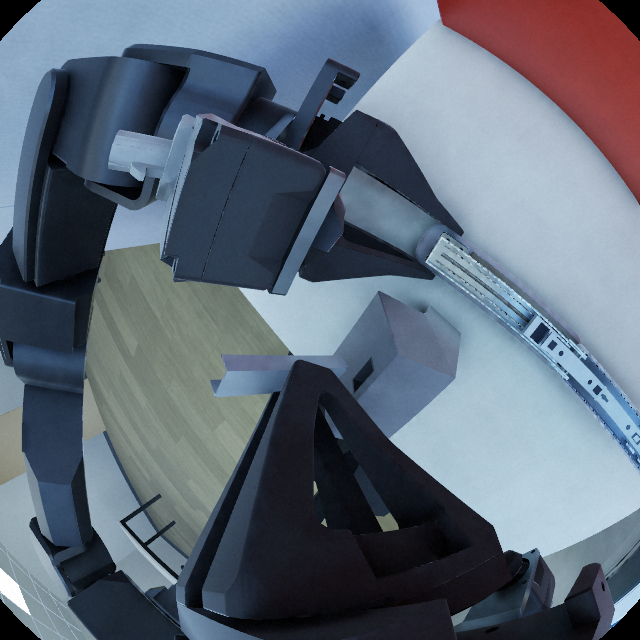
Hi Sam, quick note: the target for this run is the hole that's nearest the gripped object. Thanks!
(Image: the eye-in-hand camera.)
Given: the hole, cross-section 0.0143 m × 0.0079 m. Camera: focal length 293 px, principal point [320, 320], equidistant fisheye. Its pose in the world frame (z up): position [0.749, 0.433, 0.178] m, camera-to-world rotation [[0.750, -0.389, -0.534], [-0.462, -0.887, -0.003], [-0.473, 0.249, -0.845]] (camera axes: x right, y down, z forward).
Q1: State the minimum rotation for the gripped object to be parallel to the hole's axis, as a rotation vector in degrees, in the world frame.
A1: [-27, -16, 3]

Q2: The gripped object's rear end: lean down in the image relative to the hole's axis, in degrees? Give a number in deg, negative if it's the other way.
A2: 16

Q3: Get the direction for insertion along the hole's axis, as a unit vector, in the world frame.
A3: [0.39, -0.75, -0.54]

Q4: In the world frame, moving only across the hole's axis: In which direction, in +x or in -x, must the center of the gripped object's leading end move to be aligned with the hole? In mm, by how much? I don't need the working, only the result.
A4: +x, 1 mm

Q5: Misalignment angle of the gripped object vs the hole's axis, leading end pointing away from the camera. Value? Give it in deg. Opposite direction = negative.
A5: 28

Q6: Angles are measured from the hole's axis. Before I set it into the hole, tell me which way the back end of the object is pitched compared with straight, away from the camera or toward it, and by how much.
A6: Toward the camera by 28°

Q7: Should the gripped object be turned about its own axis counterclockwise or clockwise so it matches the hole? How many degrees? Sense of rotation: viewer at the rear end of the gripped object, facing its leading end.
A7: clockwise, 2°

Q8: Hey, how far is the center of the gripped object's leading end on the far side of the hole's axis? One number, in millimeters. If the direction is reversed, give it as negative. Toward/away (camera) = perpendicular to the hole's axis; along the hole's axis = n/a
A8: 0

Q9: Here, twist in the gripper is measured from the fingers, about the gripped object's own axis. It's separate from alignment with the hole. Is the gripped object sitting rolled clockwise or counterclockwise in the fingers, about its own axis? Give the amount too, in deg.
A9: counterclockwise, 2°
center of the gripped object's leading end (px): [335, 371]
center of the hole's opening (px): [362, 375]
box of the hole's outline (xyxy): [353, 357, 373, 392]
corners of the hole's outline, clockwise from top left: [370, 357], [373, 371], [354, 392], [353, 379]
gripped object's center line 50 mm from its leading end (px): [221, 376]
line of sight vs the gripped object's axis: 44°
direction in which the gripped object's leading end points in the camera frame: [0.73, 0.08, 0.68]
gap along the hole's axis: 12 mm
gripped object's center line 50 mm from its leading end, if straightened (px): [218, 325]
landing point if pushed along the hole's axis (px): [360, 380]
